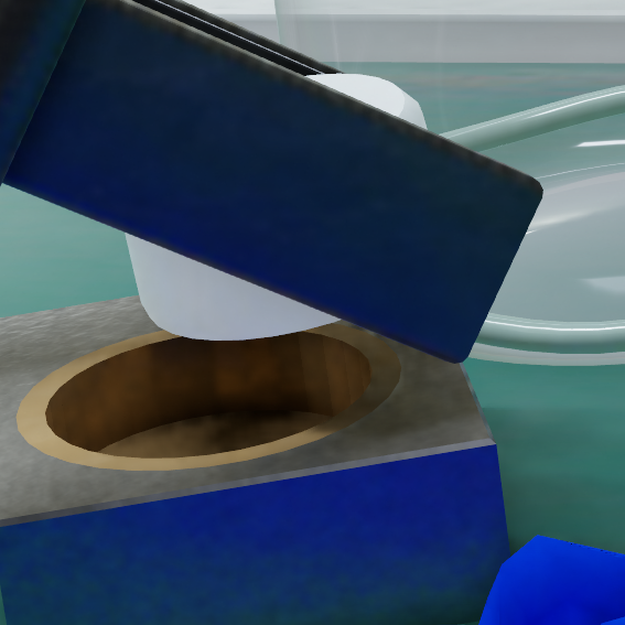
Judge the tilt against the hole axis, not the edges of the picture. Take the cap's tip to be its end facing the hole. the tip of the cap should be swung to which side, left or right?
left

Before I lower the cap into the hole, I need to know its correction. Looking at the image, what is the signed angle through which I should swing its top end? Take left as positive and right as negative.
-6°

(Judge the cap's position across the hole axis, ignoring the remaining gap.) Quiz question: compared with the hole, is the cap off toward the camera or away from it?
Away from it

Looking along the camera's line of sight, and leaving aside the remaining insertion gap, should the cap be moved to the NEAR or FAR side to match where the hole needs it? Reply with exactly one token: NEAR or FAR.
NEAR

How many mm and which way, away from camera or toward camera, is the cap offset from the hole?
2 mm away from the camera.

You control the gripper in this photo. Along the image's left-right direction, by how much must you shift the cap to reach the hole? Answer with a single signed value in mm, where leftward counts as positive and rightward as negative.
+12 mm

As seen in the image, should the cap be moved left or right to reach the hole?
Left
